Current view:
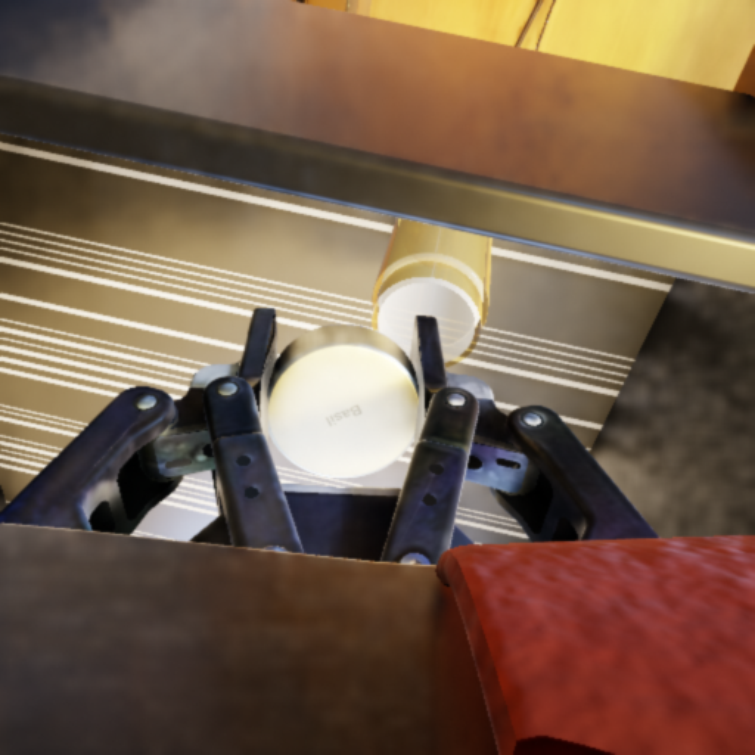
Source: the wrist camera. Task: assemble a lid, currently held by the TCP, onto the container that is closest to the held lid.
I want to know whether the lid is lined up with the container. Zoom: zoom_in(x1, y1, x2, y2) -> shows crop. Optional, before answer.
zoom_in(170, 130, 600, 560)
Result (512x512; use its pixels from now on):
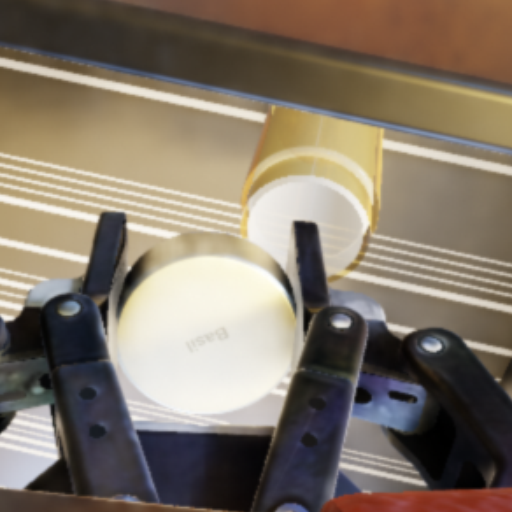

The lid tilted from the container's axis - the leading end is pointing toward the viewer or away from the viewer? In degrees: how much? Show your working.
If it were straight, the lid would be seen about 40° from end-on
It's seen about 29° from end-on
Its tail end leans 40 - 29 = 11° toward the viewer, so its leading end points away from the viewer
So: Away, 11°

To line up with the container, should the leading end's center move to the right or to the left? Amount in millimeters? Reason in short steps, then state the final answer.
Leading end at (206, 312), container at (308, 213)
Gap along the axis ≈ 60.7 mm
Pushed straight on, it lands at (244, 190)
Its miss has a component of 66.8 px to the left
Scale that way ≈ 3.23 px/mm
Offset = 66.8 / 3.23 = 20.7 mm
So: Right, 20.7 mm

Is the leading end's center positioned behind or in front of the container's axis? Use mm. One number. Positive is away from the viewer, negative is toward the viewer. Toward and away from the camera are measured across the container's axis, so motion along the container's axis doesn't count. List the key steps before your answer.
Leading end at (206, 312), container at (308, 213)
Gap along the axis ≈ 60.7 mm
Pushed straight on, it lands at (244, 190)
Its miss has a component of 6.6 px toward the viewer
Scale that way ≈ 2.78 px/mm
Offset = 6.6 / 2.78 = 2.4 mm
So: -2.4

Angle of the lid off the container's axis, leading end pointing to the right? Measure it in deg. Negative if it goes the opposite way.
-10

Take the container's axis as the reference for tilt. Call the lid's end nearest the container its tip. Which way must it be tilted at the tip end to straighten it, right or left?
right

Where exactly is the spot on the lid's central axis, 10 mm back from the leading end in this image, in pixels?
(207, 332)

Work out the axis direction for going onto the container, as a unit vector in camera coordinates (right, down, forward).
[0.15, -0.60, 0.78]

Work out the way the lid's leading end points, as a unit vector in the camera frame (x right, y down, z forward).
[-0.05, -0.46, 0.89]

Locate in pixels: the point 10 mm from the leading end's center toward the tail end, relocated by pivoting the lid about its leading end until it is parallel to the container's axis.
(198, 338)
